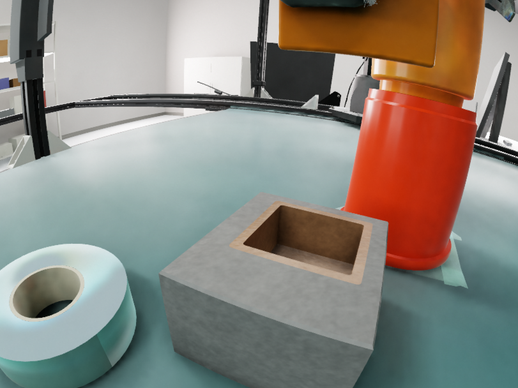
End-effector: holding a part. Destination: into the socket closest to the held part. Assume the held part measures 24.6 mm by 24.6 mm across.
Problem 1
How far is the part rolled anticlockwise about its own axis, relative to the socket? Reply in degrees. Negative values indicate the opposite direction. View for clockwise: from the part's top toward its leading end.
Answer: 13

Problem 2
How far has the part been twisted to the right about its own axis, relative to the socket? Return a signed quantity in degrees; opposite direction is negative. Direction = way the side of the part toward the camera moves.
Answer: 13

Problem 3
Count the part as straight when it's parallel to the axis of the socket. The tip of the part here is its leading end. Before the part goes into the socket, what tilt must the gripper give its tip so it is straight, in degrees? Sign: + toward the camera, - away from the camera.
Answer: +6°

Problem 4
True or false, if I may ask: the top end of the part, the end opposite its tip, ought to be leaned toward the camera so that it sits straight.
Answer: False

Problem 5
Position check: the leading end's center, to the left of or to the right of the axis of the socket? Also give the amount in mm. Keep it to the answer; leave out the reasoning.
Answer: right, 4.0 mm

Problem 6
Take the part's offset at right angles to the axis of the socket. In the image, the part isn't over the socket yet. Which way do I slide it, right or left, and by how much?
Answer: Left, 4.0 mm

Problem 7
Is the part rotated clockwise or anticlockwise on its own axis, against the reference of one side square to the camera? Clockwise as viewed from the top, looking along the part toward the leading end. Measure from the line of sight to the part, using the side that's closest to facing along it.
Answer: anticlockwise

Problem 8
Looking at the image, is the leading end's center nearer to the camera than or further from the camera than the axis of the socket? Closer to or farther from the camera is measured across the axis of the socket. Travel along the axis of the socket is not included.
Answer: nearer

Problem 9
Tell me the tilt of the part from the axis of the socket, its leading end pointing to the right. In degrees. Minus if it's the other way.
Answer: 1
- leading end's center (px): [351, 55]
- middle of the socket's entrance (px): [310, 233]
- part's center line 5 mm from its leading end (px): [352, 30]
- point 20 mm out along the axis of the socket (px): [320, 163]
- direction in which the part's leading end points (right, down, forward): [0.00, 0.85, 0.53]
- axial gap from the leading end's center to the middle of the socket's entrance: 45.6 mm
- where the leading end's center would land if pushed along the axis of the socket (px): [321, 260]
